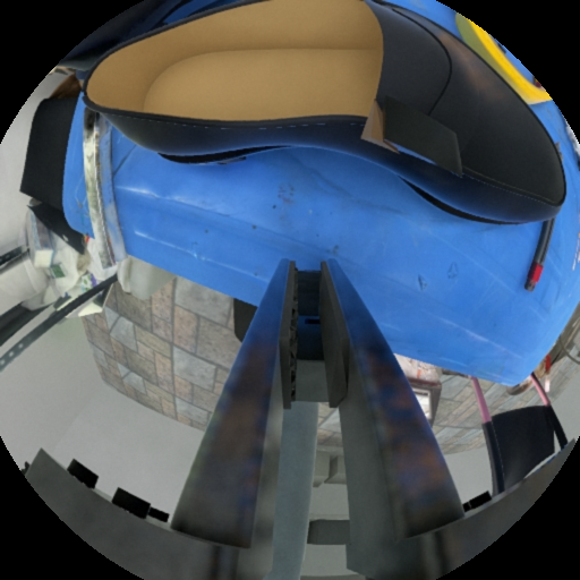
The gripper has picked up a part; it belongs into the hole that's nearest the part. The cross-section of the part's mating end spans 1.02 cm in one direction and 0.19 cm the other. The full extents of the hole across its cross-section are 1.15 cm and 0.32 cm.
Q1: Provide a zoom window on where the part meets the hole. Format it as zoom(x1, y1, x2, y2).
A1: zoom(260, 220, 380, 340)
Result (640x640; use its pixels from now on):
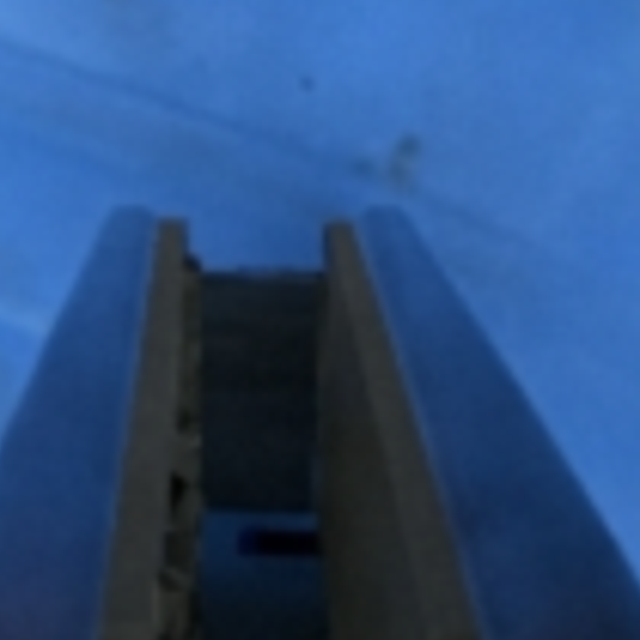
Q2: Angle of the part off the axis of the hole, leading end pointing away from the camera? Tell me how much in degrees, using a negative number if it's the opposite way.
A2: -0.4
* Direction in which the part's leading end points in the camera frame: [0.01, 0.90, 0.44]
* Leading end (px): (255, 512)
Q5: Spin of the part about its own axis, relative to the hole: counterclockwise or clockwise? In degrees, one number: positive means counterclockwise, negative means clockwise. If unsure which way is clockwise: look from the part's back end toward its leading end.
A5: -0.2
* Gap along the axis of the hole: 2.9 mm
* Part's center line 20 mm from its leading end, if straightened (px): (260, 274)
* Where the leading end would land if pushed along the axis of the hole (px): (254, 542)
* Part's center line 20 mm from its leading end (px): (262, 273)
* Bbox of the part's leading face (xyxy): [190, 507, 320, 518]
